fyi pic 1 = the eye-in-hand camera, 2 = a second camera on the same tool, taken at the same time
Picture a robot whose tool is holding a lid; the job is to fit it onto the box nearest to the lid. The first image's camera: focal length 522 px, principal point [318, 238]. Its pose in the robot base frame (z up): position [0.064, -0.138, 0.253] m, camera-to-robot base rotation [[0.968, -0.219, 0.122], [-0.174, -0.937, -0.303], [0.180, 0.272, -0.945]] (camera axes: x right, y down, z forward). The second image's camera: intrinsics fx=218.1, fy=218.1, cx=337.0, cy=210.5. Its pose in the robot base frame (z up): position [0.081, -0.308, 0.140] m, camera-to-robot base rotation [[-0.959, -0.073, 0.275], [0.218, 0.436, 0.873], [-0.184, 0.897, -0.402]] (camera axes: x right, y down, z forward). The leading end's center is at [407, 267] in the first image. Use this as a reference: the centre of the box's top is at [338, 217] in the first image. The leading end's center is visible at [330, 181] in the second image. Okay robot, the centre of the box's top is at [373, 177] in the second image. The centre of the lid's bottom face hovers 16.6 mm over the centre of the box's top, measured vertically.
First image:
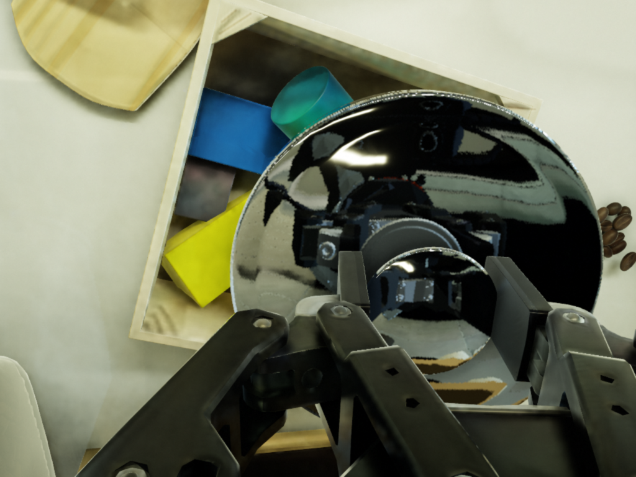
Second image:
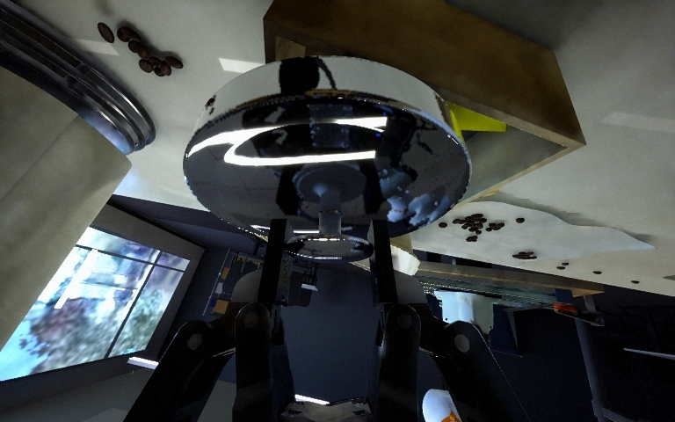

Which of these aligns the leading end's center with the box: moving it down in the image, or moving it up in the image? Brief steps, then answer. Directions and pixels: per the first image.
Leading end at [407, 267], box at [338, 217]
Gap along the axis ≈ 16.6 mm
Pushed straight on, it lands at [393, 254]
Its miss has a component of 39.1 px down in the image
Scale that way ≈ 2.45 px/mm
Offset = 39.1 / 2.45 = 16.0 mm
Final answer: up
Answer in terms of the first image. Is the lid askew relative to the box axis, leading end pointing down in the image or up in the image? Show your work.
Leading end at [407, 267]
30 mm back along its center line: [422, 301]
If it were straight, that would be at [440, 298]
The difference has a component of 2.5 px down in the image
At about 2.94 px/mm, that's 2.5 / 2.94 = 0.9 mm
Its rear end leans asin(0.9 / 30) = 2° that way, so its leading end points up in the image
Final answer: up
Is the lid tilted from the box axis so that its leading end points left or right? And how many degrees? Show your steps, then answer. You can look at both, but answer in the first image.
Leading end at [407, 267]
30 mm back along its center line: [422, 301]
If it were straight, that would be at [440, 298]
The difference has a component of 17.0 px left
At about 3.0 px/mm, that's 17.0 / 3.0 = 5.7 mm
Its rear end leans asin(5.7 / 30) = 11° that way, so its leading end points right
Final answer: right, 11 degrees
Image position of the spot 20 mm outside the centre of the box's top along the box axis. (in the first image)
[350, 231]
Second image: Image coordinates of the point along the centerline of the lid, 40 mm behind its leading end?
[329, 254]
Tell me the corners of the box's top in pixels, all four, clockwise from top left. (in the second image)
[258, 13], [588, 144], [410, 231], [271, 193]
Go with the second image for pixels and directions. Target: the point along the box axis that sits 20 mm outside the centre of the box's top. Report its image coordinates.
[369, 206]
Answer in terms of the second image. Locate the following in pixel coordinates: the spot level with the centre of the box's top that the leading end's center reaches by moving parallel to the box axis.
[336, 157]
